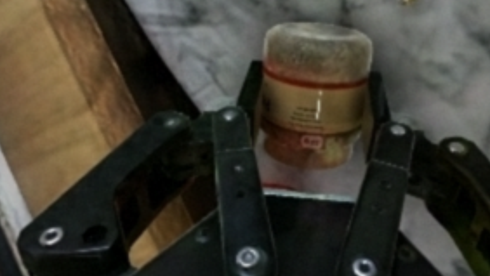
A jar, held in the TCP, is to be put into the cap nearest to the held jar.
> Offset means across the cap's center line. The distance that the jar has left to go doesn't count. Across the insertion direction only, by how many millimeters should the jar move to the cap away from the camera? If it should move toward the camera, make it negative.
+3.1 mm

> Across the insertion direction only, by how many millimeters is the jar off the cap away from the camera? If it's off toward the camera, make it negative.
-3.1 mm

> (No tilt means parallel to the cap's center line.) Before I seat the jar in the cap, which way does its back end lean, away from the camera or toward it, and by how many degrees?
Toward the camera, by 3 degrees.

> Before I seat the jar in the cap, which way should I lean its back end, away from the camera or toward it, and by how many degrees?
Away from the camera, by 3 degrees.

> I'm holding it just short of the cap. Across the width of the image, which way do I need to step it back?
To the left.

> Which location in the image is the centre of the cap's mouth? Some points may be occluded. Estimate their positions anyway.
(270, 205)

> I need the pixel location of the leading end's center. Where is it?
(307, 146)

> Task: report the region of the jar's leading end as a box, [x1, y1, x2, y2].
[263, 127, 351, 169]

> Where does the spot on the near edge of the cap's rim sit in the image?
(265, 232)

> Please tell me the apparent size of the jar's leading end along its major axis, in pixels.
89

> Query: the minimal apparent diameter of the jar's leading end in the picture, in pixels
40

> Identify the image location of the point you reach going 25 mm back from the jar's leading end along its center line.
(313, 94)

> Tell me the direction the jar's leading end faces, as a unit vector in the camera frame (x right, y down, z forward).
[-0.09, 0.96, 0.25]

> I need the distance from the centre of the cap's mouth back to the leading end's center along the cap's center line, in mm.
32.9

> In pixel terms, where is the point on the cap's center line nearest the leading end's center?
(276, 140)

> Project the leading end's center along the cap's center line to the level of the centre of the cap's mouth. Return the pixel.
(299, 212)
